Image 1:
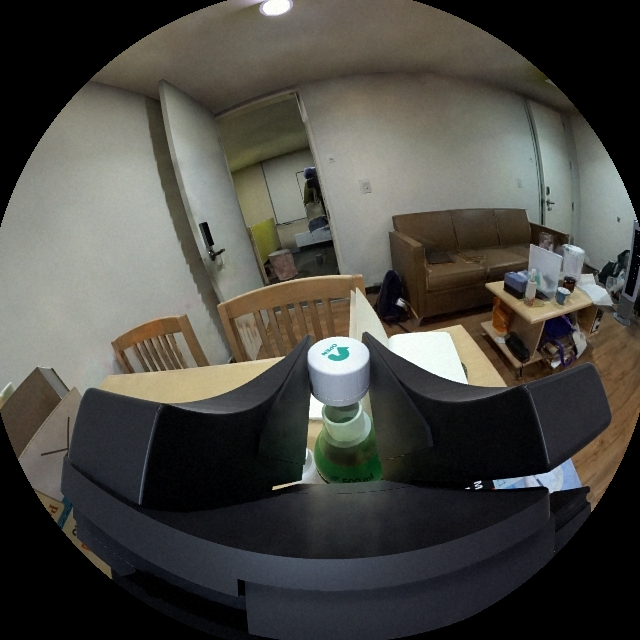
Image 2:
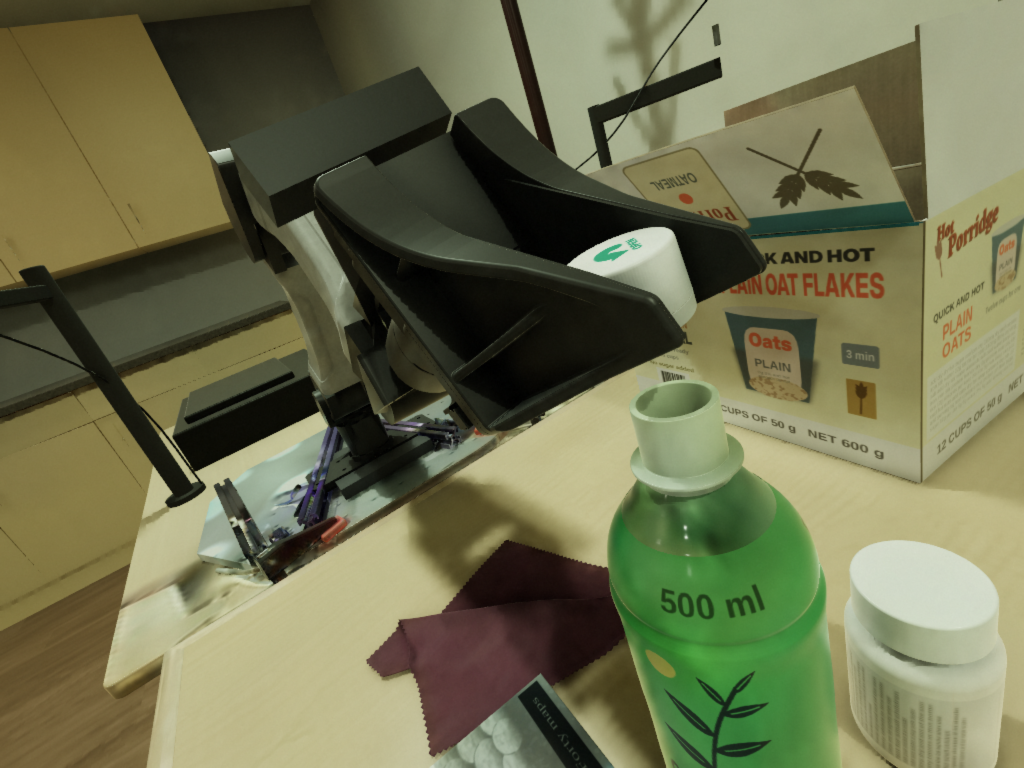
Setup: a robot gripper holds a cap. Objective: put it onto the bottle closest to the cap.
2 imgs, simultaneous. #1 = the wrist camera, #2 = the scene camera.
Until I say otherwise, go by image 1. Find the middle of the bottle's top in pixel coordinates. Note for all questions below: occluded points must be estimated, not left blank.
x=341, y=408

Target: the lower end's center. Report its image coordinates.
x=339, y=384

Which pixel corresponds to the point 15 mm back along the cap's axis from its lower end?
x=338, y=362

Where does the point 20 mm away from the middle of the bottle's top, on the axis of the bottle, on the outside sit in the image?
x=335, y=387

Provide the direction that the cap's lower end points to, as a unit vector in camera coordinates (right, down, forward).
[0.07, 0.88, 0.48]

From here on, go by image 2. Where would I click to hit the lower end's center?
x=638, y=320

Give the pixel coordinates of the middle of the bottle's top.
x=672, y=398

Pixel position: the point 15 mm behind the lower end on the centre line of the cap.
x=621, y=271

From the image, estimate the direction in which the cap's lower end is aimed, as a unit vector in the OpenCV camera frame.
[0.41, 0.80, 0.43]

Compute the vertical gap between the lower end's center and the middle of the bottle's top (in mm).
25

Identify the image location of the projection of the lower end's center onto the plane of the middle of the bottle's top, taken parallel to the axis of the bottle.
x=656, y=401

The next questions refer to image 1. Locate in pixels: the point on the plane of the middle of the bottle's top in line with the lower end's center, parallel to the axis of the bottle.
x=346, y=412

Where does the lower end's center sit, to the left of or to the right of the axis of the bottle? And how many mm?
2 mm right

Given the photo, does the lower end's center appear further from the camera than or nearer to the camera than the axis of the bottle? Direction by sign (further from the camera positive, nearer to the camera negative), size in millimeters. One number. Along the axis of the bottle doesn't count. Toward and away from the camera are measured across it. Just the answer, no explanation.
-4

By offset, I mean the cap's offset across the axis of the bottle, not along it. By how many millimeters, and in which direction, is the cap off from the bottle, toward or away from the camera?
4 mm toward the camera

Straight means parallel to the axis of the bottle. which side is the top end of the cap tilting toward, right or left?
right
